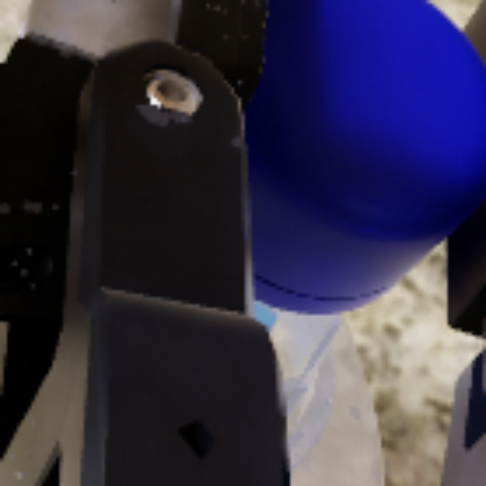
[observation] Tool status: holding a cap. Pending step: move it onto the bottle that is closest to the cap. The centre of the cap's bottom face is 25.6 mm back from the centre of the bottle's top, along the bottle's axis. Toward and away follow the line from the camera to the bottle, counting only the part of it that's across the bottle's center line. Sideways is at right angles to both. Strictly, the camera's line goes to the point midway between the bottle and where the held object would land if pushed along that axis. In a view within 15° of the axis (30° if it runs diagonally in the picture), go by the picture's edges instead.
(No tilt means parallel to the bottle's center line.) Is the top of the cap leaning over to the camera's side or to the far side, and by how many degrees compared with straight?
To the far side, 3.9 degrees.

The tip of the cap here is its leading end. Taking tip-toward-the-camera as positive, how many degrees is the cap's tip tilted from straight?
3.9 degrees

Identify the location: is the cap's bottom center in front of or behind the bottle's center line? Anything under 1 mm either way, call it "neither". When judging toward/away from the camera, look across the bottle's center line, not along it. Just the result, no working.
Behind

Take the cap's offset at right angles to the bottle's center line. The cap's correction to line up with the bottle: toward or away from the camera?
Toward

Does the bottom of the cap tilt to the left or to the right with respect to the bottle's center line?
Left
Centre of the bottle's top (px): [243, 305]
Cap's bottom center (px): [294, 183]
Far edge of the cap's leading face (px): [342, 86]
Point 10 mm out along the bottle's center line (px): [262, 269]
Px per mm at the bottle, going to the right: 8.6
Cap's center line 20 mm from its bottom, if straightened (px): [346, 80]
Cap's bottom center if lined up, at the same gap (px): [295, 204]
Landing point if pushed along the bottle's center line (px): [243, 286]
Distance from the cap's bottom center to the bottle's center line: 2.4 mm
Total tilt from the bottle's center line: 8.4°
